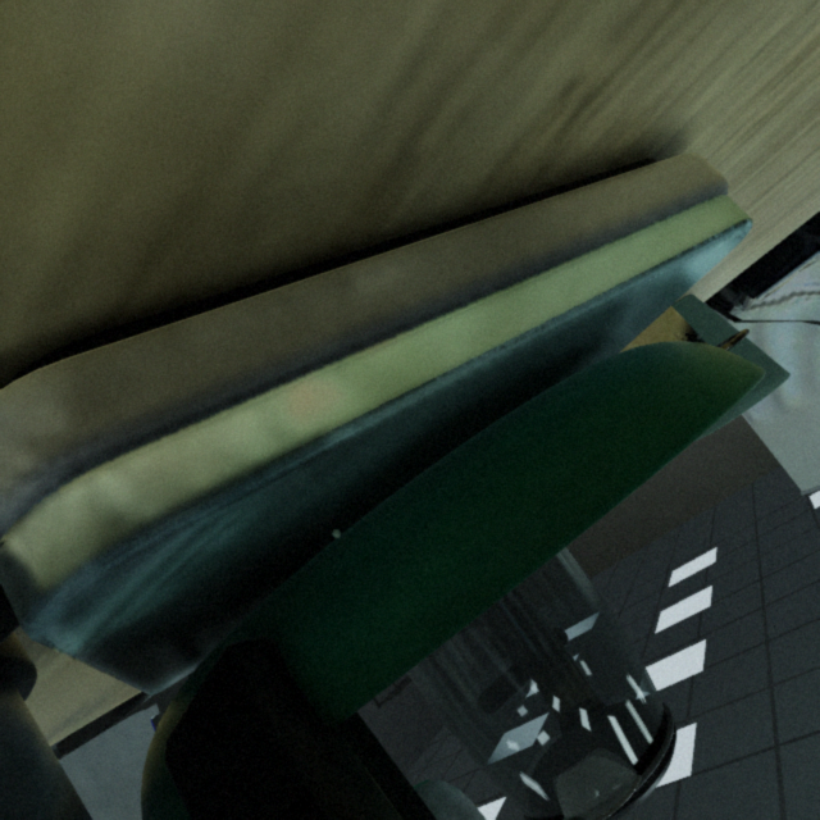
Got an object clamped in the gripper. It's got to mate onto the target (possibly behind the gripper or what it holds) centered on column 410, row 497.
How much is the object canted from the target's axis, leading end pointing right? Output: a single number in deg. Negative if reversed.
-1
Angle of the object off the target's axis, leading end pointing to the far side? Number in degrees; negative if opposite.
3
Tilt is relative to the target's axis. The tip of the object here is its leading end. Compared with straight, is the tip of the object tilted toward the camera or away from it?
The tip is tilted 3° away from the camera.
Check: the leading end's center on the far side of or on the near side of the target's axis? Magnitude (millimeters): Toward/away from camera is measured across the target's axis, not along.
Unclear from this view: somewhere between 21 mm to the far side and 34 mm to the far side. I'd look again from closer, or from another side.
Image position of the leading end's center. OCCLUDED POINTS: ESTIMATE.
(427,525)
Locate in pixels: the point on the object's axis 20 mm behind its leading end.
(468,582)
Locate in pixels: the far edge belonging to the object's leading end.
(439,541)
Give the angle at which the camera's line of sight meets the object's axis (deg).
84°
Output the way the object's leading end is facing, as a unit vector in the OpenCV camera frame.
[-0.59, -0.75, 0.29]
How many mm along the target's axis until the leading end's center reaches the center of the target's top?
7 mm
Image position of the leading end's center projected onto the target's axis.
(426,519)
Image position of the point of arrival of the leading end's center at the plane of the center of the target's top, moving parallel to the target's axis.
(413,506)
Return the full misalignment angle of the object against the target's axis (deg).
4°
